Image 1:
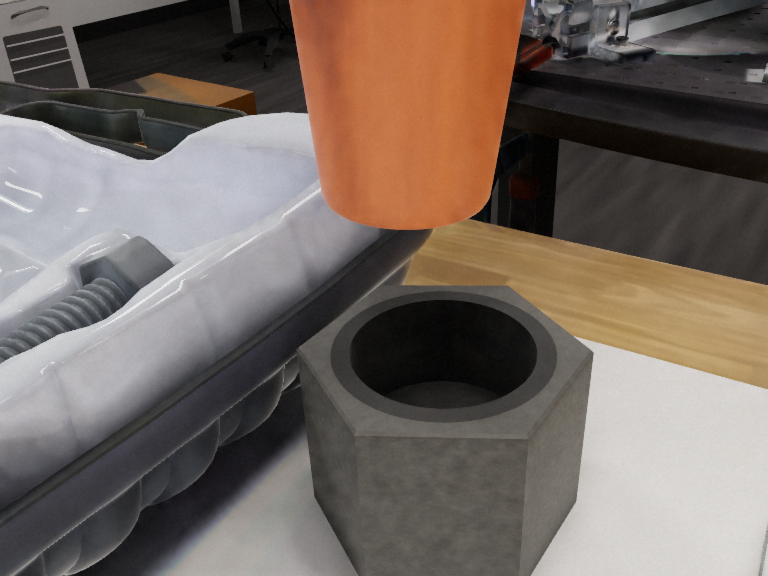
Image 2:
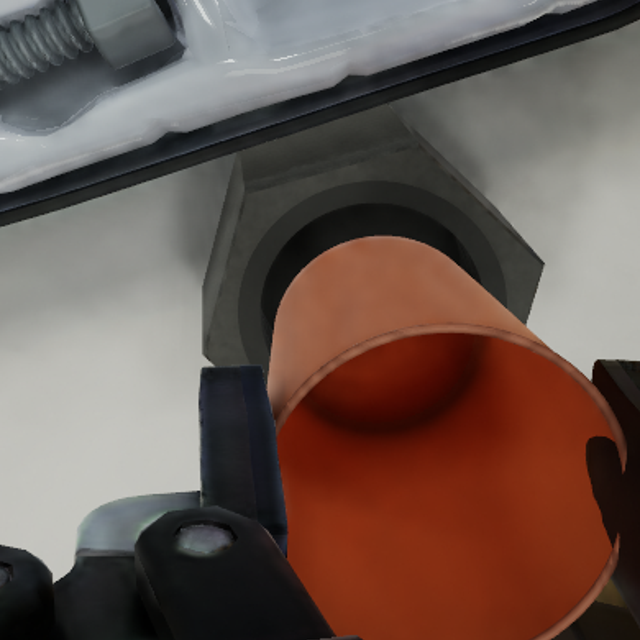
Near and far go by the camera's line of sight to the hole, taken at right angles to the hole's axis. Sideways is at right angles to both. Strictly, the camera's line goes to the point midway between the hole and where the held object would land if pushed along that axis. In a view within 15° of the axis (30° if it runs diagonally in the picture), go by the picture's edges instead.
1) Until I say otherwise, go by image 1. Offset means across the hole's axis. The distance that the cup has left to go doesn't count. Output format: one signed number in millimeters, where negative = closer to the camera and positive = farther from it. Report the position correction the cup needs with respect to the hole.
-2.9
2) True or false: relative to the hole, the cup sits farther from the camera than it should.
True
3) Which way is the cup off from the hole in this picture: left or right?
left
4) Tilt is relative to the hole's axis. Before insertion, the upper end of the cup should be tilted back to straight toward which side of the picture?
Left
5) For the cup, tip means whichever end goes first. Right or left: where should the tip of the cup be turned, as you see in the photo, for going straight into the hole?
right
